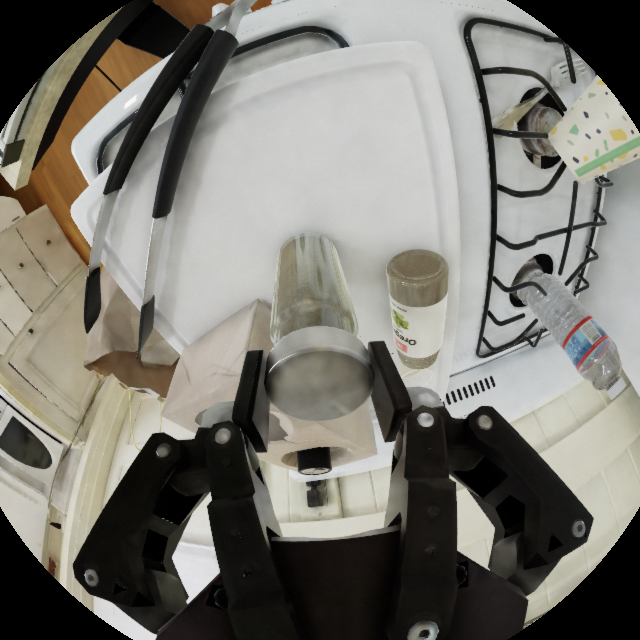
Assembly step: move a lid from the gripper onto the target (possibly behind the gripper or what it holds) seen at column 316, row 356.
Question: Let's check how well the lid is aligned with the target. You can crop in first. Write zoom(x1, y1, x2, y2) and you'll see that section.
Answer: zoom(250, 290, 390, 430)
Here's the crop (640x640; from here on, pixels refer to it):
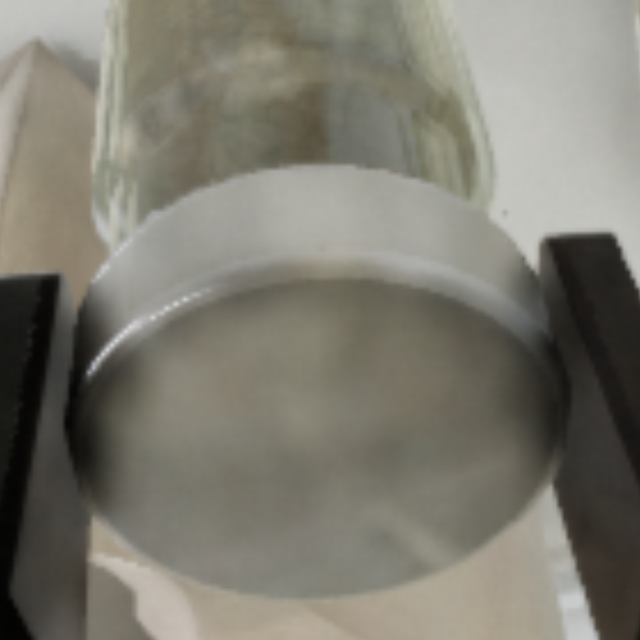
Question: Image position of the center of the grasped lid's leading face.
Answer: (311, 359)
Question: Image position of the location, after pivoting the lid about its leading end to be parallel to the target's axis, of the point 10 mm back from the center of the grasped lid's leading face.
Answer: (320, 448)
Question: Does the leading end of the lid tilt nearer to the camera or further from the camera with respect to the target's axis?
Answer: further
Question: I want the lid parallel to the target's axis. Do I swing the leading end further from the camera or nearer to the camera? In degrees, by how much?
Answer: nearer, 9°
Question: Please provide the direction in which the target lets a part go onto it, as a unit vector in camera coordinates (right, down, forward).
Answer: [-0.08, -0.67, 0.74]
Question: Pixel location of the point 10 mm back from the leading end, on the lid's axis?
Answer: (319, 437)
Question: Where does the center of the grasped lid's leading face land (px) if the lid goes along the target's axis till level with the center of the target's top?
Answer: (306, 306)
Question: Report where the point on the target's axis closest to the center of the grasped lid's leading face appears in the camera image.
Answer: (309, 358)
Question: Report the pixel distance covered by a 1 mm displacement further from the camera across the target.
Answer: 6.5
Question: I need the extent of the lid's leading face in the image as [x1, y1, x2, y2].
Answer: [74, 161, 544, 509]
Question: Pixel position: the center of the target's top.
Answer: (304, 305)
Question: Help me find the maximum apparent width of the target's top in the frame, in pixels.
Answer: 396 px
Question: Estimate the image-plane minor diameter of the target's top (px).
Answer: 255 px
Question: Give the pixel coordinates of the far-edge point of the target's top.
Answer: (315, 417)
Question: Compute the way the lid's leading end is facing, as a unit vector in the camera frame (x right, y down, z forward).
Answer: [-0.07, -0.54, 0.84]
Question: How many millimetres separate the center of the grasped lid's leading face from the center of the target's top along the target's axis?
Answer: 6.5 mm
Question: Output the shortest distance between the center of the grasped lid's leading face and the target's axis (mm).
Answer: 0.2 mm
